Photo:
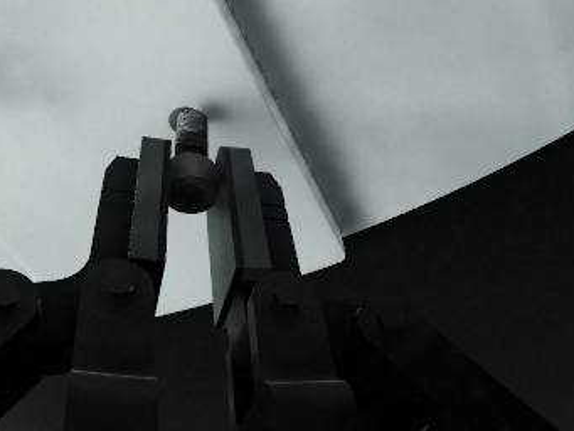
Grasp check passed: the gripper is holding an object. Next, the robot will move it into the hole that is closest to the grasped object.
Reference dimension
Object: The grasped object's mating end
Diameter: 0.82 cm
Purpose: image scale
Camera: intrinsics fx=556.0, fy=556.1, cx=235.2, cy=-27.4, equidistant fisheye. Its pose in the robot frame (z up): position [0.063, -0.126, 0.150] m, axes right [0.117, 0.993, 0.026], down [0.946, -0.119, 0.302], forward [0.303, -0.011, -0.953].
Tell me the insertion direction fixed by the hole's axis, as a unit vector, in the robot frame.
[0.00, 0.00, -1.00]

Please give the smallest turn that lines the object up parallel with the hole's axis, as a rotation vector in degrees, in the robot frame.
[1, -5, 0]

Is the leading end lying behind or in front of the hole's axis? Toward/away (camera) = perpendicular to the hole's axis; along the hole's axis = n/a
In front

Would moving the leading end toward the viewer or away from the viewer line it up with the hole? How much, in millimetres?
4 mm away

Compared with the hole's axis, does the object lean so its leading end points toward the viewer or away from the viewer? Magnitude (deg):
5° toward

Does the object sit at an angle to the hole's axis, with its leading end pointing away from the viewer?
No

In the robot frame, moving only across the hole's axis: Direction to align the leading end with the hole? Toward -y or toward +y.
-y

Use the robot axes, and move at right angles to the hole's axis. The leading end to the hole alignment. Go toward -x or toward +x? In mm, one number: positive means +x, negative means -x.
+3

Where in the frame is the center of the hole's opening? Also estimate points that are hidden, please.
(185, 121)

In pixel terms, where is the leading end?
(192, 120)

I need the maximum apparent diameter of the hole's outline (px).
33

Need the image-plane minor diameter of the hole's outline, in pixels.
27

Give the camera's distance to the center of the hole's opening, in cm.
15.4 cm
